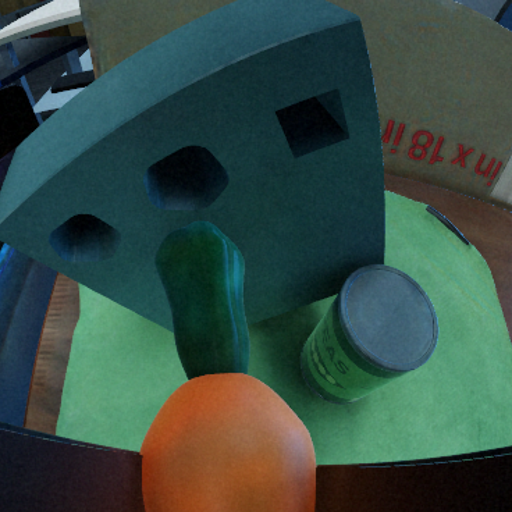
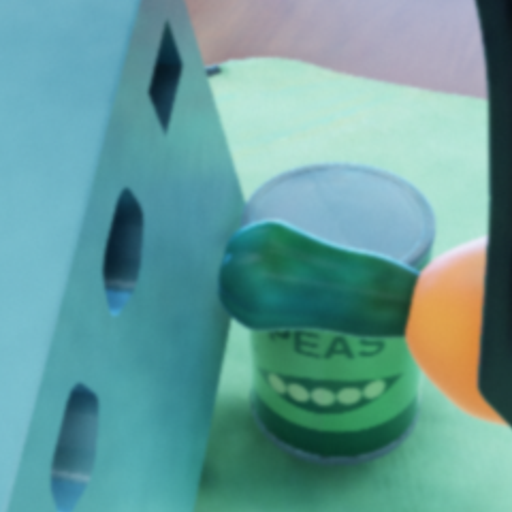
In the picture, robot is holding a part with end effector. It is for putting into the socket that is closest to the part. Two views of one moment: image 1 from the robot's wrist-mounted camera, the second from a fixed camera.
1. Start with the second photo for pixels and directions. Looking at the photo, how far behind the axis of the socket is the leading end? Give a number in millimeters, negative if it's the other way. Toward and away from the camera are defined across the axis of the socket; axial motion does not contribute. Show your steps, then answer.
The second photo: leading end at [223, 266], socket at [124, 250]
The first photo: leading end at [194, 234], socket at [186, 181]
Let g be the gap along the axis, d the offset away from the second photo's camera, and s the offset downward in the second photo
s ≈ 0.7 mm
In the second photo it looks 16.0 mm out along the axis: 0.96 g + 0.29 d = 16.0
In the first photo it looks -0.8 mm across the axis (right is positive): 0.68 d - 0.73 s = -0.8
Solving: g = 16.8 mm, d = -0.4 mm
Final answer: -0.4

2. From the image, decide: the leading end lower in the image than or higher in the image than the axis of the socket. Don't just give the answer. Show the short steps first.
Leading end at [223, 266], socket at [124, 250]
Gap along the axis ≈ 16.9 mm
Pushed straight in, it lands at [123, 254]
Its miss has a component of 4.2 px toward the bottom of the picture
Scale that way ≈ 6.13 px/mm
Offset = 4.2 / 6.13 = 0.7 mm
Final answer: Lower

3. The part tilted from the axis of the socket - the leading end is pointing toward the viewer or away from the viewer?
Toward

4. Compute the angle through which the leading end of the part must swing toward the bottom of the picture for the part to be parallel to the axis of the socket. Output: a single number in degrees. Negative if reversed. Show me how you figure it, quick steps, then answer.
Leading end at [223, 266]
30 mm back along its center line: [412, 303]
If it were straight, that would be at [414, 290]
The difference has a component of 13.4 px toward the bottom of the picture
At about 6.53 px/mm, that's 13.4 / 6.53 = 2.1 mm
Its back end leans asin(2.1 / 30) = 4° that way, so its leading end points toward the top of the picture
Final answer: 4
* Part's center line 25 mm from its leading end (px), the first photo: [211, 350]
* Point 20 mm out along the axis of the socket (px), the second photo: [243, 265]
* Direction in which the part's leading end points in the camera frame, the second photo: [-0.96, -0.18, 0.22]
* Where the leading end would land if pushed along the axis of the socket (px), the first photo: [183, 183]

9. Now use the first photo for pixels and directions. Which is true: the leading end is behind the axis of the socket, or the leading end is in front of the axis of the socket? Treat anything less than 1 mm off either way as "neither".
neither
